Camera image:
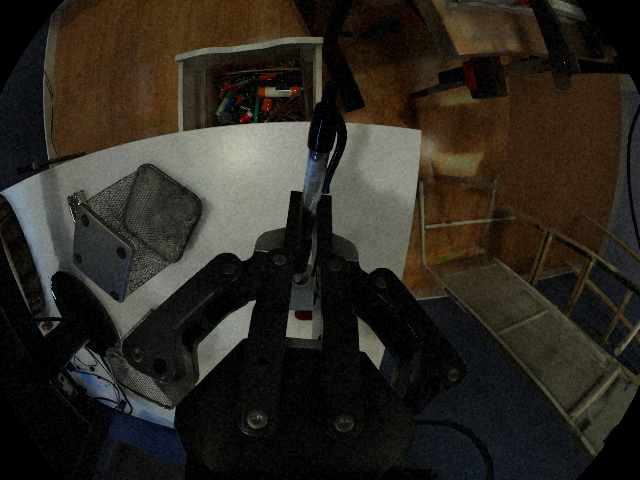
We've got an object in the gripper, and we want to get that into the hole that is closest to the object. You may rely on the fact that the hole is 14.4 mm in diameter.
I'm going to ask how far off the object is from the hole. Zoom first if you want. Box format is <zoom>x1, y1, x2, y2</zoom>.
<zoom>250, 230, 350, 330</zoom>
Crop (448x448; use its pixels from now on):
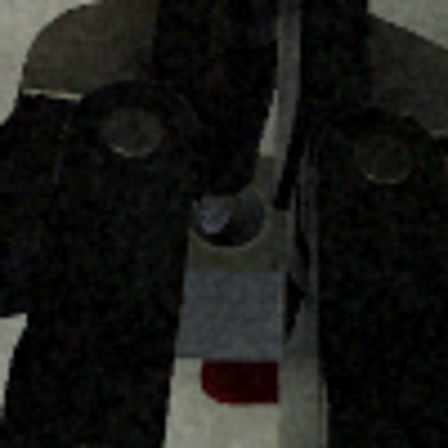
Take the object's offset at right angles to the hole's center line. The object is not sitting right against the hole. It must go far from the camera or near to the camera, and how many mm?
Far from the camera, by 5.4 mm.
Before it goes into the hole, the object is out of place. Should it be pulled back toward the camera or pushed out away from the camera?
Pushed out
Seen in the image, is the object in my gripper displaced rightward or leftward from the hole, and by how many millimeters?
Leftward, 2.3 mm
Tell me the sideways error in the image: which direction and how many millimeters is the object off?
Left, 2.3 mm
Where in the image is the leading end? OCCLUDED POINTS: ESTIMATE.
[211, 222]
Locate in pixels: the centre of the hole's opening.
[226, 212]
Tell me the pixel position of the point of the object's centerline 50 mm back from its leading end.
[239, 53]
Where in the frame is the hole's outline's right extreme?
[265, 219]
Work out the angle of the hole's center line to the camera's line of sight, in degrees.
29°
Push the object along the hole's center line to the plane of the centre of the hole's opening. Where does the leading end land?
[209, 236]
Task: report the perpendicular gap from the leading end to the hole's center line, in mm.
5.9 mm
